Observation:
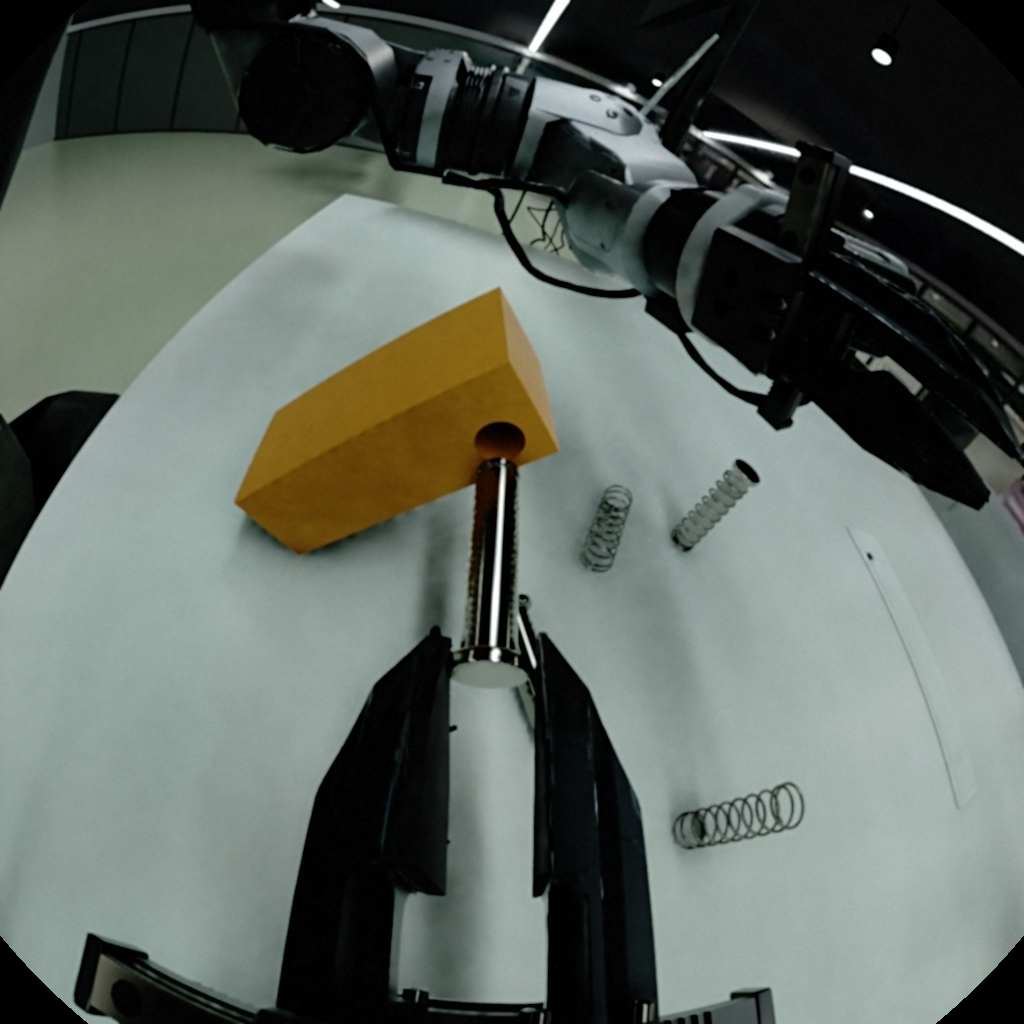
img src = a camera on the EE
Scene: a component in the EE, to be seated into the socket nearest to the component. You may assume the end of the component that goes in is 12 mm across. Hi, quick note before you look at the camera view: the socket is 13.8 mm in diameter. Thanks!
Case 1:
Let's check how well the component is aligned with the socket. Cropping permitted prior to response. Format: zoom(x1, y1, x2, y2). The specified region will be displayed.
zoom(390, 330, 670, 610)
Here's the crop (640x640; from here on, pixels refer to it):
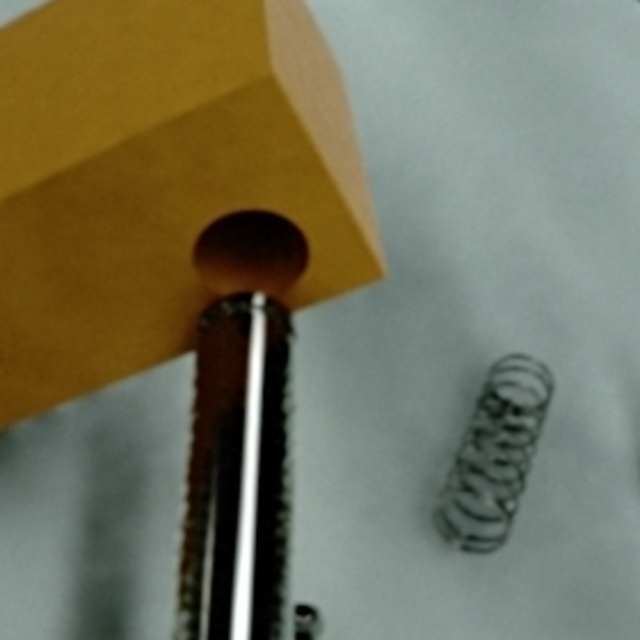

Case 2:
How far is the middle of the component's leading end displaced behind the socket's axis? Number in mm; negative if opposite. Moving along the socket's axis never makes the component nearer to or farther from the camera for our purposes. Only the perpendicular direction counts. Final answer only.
8.6

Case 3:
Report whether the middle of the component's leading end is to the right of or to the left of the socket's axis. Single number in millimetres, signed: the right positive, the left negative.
-1.0

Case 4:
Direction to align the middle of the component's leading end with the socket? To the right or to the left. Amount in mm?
right, 1.0 mm

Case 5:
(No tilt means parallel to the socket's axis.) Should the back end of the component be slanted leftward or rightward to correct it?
It should be slanted rightward.

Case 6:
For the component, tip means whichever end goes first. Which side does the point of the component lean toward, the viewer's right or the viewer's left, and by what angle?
The viewer's right, 5°

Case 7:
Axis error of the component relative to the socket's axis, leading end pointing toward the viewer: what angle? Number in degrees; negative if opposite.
0

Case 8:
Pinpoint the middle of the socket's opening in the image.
(251, 256)

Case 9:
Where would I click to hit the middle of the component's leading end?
(247, 325)

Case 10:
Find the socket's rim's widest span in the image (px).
118 px

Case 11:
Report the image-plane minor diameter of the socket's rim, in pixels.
90 px

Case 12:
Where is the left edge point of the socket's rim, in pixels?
(192, 260)

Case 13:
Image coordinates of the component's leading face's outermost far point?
(250, 359)

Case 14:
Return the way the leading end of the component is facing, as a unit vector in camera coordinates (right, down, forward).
[0.02, -0.76, 0.65]

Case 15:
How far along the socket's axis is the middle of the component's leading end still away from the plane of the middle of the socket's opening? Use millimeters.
2.7 mm

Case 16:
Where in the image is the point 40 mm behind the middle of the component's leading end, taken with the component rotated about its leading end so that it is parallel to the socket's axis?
(266, 613)

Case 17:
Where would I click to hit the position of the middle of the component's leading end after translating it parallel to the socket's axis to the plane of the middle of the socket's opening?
(246, 310)
